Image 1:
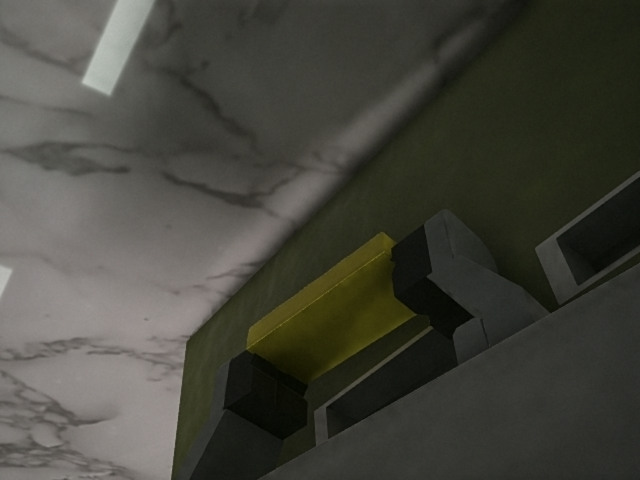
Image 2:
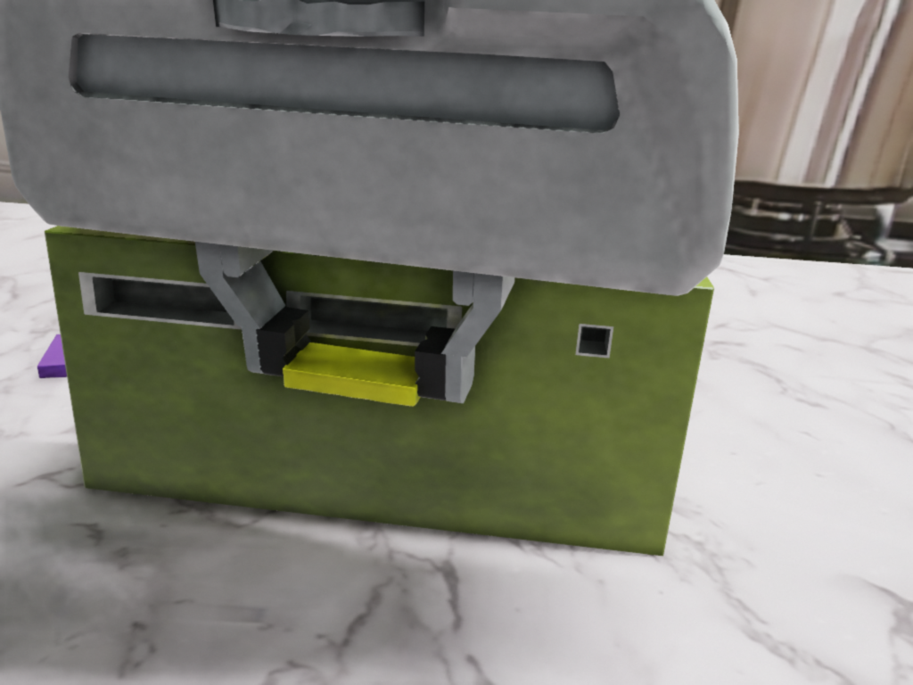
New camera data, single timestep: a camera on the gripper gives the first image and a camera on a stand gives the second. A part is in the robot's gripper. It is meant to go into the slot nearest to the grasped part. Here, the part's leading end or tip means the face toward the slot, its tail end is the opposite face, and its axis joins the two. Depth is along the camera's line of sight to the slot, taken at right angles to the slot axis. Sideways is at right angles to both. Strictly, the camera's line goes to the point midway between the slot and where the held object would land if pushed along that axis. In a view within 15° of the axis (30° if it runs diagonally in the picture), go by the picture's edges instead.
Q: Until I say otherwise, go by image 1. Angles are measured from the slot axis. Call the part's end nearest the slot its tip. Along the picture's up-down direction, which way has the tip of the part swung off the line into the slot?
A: Downward
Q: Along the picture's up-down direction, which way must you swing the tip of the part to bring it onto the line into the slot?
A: Upward
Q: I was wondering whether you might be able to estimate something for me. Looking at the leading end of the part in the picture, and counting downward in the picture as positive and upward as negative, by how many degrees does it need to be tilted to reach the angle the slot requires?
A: -8°
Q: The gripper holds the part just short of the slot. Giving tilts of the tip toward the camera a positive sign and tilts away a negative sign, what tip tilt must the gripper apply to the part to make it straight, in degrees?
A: +2°
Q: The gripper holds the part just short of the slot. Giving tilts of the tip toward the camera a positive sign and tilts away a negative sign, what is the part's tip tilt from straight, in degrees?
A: -2°
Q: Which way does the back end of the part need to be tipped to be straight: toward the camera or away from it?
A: The back end needs to be tipped away from the camera.
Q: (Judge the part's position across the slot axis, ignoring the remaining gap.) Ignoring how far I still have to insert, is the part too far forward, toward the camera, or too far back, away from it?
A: It's too far back.
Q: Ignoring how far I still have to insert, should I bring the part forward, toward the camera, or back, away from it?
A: I should bring it forward.
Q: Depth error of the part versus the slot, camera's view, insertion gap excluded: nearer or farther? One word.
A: farther
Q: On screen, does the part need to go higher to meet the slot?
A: No
